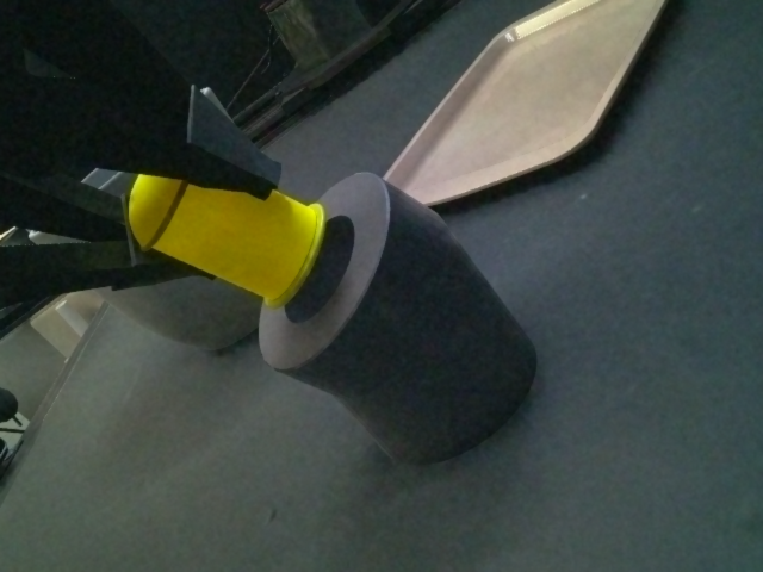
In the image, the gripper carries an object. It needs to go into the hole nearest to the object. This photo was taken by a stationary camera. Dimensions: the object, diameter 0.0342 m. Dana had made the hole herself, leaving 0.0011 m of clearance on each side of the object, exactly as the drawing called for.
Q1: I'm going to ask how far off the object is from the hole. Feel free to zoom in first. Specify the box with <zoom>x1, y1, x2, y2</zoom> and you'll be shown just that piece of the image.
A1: <zoom>60, 110, 420, 470</zoom>
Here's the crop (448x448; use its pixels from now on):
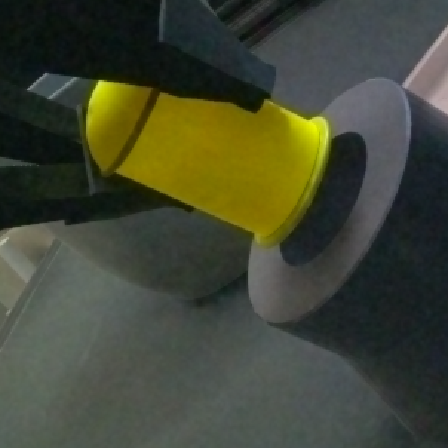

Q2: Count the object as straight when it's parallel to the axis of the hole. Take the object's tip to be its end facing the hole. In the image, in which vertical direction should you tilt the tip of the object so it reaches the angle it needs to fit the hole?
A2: Down

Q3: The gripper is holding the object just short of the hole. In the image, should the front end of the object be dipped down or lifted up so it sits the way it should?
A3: down

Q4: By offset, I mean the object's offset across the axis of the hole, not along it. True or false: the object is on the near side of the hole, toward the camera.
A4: True

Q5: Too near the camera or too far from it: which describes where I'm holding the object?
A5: Too near the camera.

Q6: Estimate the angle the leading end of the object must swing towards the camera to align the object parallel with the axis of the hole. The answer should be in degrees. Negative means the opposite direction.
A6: -5

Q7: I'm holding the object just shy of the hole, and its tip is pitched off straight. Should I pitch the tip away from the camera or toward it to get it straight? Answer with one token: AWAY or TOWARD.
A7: AWAY
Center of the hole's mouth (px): (321, 197)
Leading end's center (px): (294, 183)
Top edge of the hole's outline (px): (355, 132)
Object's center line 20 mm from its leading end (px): (219, 147)
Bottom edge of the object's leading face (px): (263, 248)
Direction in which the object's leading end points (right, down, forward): [0.82, 0.39, 0.42]
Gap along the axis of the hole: 9.2 mm
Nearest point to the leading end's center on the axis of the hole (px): (290, 181)
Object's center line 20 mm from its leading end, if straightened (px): (222, 145)
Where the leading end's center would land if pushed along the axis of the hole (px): (325, 199)
